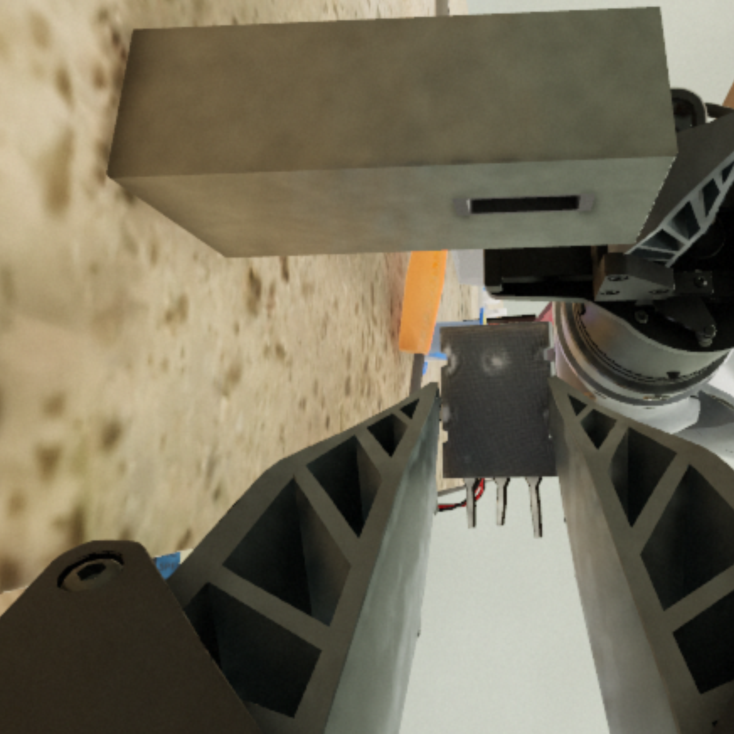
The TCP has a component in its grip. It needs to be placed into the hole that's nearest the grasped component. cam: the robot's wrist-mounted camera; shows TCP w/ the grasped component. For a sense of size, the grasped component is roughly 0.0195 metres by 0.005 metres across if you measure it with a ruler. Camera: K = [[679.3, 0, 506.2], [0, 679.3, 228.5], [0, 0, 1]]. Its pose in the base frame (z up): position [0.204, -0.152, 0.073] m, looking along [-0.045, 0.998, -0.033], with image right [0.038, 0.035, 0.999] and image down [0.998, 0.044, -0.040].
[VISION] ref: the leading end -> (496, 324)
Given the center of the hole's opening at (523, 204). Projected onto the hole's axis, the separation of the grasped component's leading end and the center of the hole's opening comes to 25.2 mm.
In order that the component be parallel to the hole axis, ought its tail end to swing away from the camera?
No
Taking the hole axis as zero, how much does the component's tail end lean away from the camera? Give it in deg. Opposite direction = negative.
8
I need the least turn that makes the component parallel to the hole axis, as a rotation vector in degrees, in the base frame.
[0, 1, -8]
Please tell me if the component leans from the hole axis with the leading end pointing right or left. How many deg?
Left, 1 deg
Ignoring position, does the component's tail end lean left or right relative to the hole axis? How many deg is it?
Right, 1 deg
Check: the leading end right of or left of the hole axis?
Left
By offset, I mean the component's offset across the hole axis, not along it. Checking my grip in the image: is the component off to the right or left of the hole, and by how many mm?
Left, 5.8 mm
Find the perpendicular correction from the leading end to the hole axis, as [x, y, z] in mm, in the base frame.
[2.0, 6.5, 5.6]
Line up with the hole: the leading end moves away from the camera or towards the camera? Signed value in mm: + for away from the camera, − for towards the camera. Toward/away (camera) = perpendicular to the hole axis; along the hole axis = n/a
6.6
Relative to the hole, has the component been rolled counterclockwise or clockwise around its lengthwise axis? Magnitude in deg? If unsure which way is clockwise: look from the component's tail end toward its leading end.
Counterclockwise, 9 deg
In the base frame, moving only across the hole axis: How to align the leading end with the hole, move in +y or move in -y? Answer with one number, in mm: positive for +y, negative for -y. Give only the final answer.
6.5
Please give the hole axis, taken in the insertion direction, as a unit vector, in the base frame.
[-0.96, 0.29, 0.00]
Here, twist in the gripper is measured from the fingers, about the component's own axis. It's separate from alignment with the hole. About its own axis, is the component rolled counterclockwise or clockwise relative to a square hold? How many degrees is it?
Counterclockwise, 12 deg
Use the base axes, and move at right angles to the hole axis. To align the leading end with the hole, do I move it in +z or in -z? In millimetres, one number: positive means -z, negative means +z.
-5.6
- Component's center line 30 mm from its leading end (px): (502, 504)
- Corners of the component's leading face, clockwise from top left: (439, 326), (548, 320), (552, 322), (446, 328)
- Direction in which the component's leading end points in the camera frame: [-0.04, -0.98, 0.20]
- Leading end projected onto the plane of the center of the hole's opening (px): (493, 192)
